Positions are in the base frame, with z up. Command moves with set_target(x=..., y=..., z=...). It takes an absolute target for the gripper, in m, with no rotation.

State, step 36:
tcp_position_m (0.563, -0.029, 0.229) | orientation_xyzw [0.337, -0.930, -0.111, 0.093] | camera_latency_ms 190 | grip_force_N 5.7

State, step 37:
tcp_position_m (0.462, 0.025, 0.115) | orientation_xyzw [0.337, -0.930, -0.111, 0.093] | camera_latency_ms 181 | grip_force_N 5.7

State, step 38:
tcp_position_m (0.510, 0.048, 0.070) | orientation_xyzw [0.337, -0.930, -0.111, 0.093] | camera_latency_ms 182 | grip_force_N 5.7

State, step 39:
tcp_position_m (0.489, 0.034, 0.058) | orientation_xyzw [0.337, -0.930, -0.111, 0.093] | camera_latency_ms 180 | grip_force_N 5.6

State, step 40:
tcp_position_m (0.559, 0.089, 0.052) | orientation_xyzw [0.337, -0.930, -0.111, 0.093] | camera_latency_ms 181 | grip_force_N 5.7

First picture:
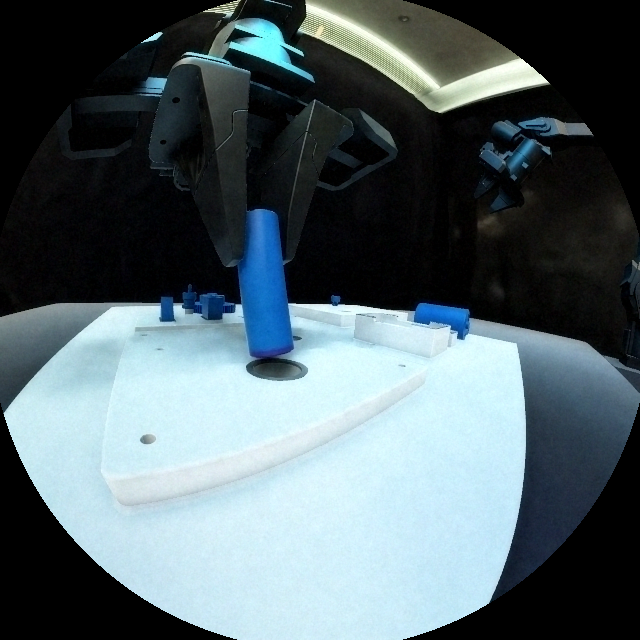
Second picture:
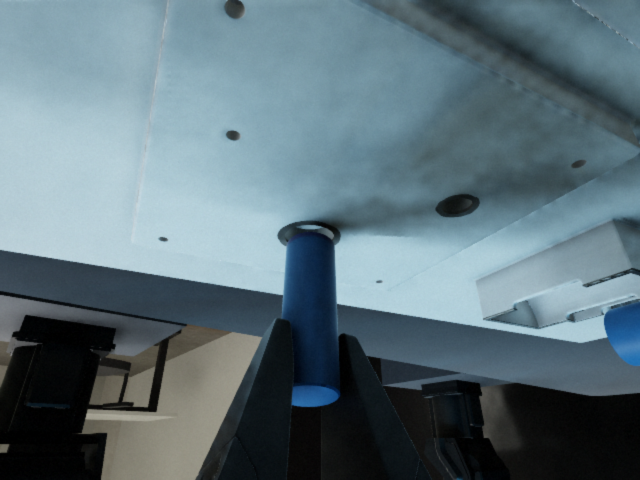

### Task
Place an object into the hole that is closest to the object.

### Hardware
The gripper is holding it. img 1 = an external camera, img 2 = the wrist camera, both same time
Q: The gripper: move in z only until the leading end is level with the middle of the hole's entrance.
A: set_target(x=0.559, y=0.089, z=0.047)
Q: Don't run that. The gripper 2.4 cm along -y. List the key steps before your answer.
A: Now at (0.559, 0.089, 0.052)
Move by (0.000, -0.024, 0.000)
x: 0.559 + 0.000 = 0.559
y: 0.089 - 0.024 = 0.065
z: 0.052 + 0.000 = 0.052
So: set_target(x=0.559, y=0.065, z=0.052)
